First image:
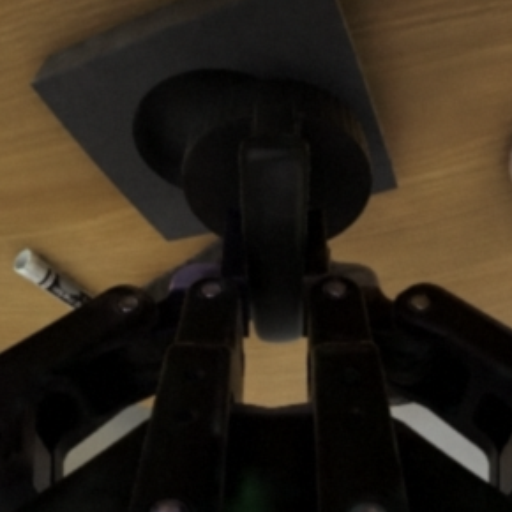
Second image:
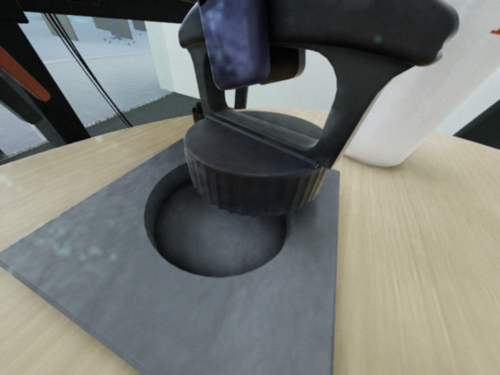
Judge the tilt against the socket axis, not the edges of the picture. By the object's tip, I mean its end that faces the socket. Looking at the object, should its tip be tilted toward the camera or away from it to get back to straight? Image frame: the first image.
toward
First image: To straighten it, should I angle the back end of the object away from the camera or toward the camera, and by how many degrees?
Away from the camera, 8 degrees
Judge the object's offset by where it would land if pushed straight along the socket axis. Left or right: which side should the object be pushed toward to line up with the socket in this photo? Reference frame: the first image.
left
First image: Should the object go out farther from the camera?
Yes
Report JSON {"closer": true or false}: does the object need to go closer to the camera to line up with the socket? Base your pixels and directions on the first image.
{"closer": false}
